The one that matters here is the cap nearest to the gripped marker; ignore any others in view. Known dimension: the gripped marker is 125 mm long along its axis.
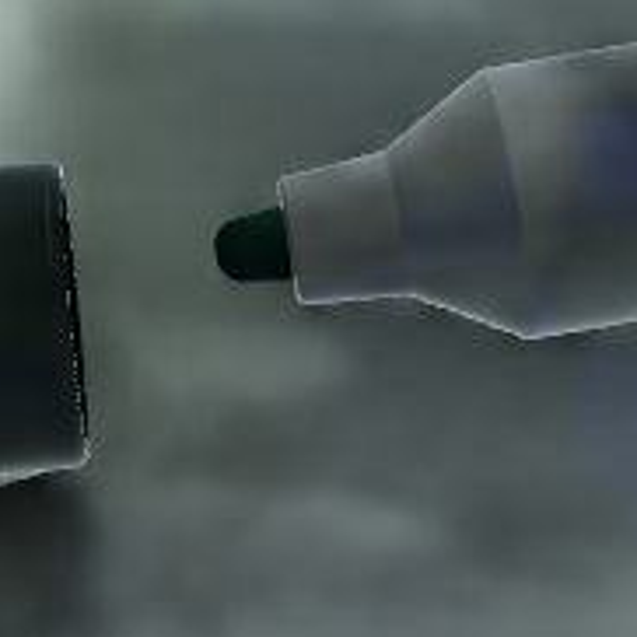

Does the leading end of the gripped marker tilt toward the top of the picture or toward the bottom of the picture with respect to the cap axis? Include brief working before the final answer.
Leading end at (215, 254)
20 mm back along its center line: (575, 192)
If it were straight, that would be at (578, 217)
The difference has a component of 25.8 px toward the top of the picture
At about 18.31 px/mm, that's 25.8 / 18.31 = 1.4 mm
Its rear end leans asin(1.4 / 20) = 4° that way, so its leading end points toward the bottom of the picture
=> down

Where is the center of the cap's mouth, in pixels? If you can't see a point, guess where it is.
(74, 311)

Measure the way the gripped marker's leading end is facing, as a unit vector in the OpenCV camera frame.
[-0.99, 0.17, 0.01]

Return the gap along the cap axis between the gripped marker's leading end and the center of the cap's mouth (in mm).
8.1

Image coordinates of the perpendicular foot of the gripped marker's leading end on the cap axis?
(219, 296)

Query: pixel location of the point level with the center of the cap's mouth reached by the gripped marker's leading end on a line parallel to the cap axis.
(68, 269)
